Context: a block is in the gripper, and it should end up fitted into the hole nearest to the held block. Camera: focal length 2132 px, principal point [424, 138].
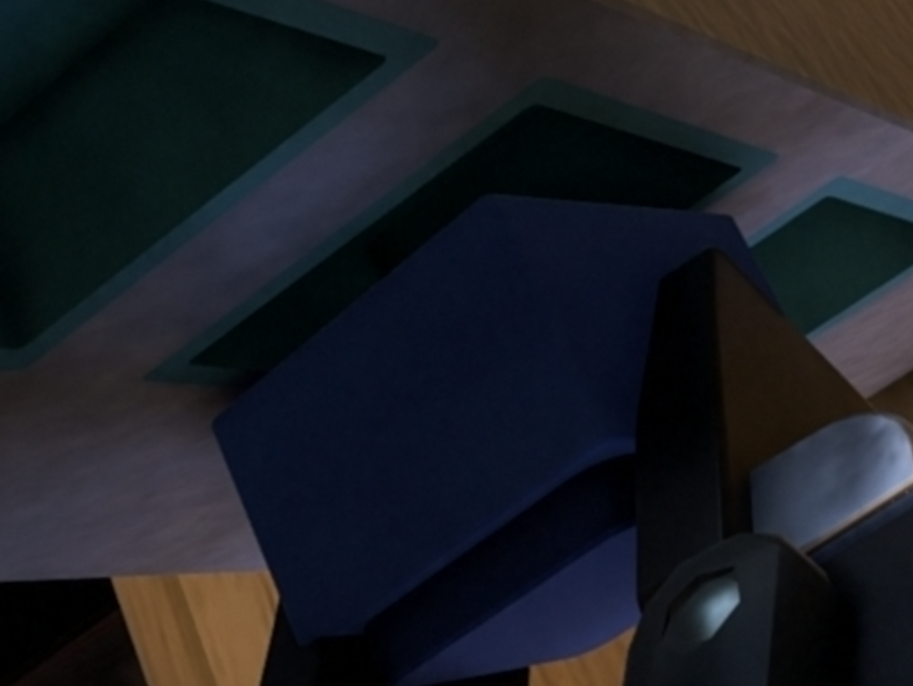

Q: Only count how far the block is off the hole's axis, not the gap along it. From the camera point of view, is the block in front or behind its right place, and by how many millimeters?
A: Behind, 6.3 mm
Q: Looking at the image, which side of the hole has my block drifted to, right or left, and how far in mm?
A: Left, 1.9 mm
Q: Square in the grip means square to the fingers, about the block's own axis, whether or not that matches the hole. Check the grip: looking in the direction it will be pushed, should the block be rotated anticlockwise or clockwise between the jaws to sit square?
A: It should be rotated clockwise between the jaws.
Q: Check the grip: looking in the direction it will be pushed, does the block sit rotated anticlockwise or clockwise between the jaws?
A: It sits rotated anticlockwise between the jaws.
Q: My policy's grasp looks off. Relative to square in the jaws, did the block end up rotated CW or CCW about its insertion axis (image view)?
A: CCW
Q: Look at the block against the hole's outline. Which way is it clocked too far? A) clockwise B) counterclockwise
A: B
